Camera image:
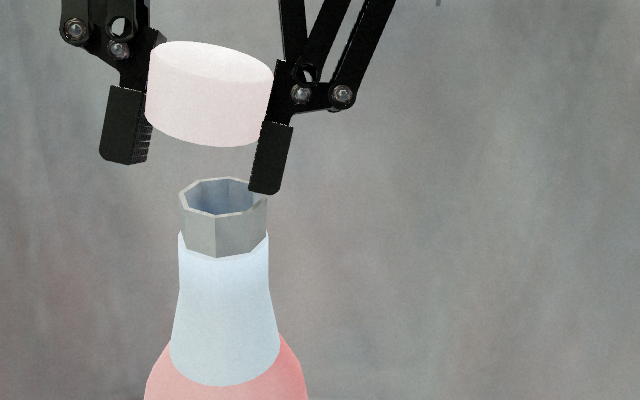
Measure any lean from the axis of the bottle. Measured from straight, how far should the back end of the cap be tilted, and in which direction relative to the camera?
2°, away from the camera
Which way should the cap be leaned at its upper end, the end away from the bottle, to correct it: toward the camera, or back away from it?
Back away from it
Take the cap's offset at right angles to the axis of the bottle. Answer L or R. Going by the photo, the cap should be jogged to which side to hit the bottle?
R
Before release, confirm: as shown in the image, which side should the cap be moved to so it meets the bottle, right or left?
Right
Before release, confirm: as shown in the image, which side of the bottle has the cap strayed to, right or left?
Left
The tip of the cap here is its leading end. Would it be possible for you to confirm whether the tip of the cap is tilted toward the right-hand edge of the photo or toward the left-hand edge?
It is tilted toward the left-hand edge.
